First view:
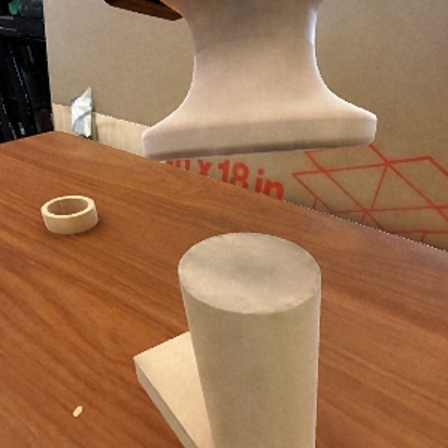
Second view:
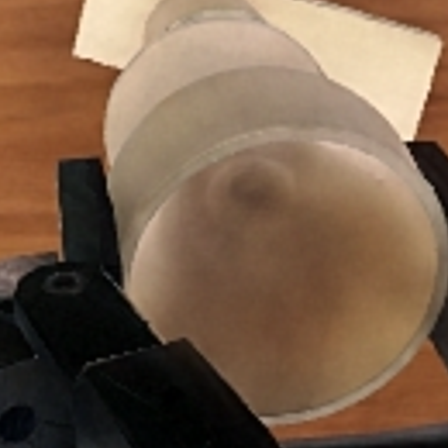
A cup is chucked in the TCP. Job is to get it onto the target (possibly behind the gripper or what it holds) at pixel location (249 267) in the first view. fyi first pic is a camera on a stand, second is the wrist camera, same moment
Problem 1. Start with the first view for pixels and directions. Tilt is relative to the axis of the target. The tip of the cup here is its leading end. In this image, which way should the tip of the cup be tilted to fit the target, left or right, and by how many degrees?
Left, 6 degrees
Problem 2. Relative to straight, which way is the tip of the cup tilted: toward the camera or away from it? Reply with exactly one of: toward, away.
toward
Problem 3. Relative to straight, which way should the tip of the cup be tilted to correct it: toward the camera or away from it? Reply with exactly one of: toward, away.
away
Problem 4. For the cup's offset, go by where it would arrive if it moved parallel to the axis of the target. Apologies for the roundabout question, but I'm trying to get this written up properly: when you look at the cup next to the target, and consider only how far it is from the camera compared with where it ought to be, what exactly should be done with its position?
Move it closer to the camera
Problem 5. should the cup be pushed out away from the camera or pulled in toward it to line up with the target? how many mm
pulled in toward the camera, 4 mm
